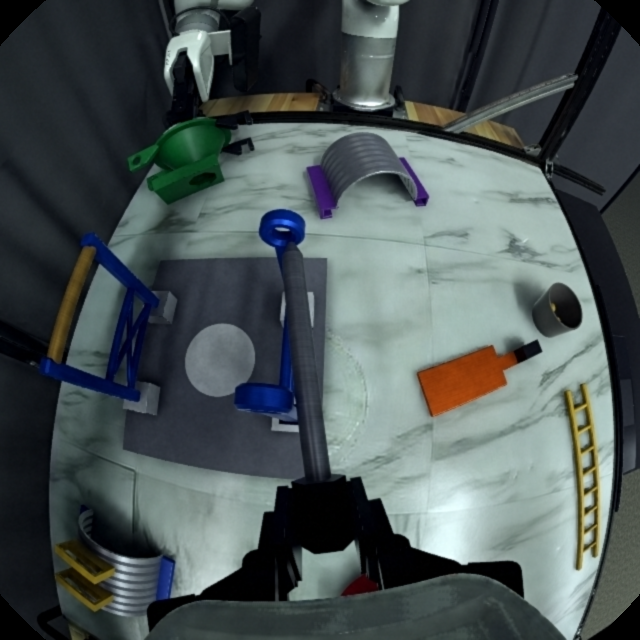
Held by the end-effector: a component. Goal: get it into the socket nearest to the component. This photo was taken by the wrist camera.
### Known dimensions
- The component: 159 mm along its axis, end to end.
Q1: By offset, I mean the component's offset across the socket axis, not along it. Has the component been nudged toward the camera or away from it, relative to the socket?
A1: Toward it
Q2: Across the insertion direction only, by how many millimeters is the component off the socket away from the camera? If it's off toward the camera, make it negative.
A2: -3.5 mm
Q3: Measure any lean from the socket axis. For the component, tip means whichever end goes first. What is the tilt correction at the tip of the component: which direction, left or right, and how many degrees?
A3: Right, 9°
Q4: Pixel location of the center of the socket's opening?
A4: [281, 237]
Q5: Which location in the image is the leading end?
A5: [291, 243]
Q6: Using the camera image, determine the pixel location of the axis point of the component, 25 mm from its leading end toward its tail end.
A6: [294, 280]
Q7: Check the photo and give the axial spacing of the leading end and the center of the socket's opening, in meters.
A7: 0.0065 m
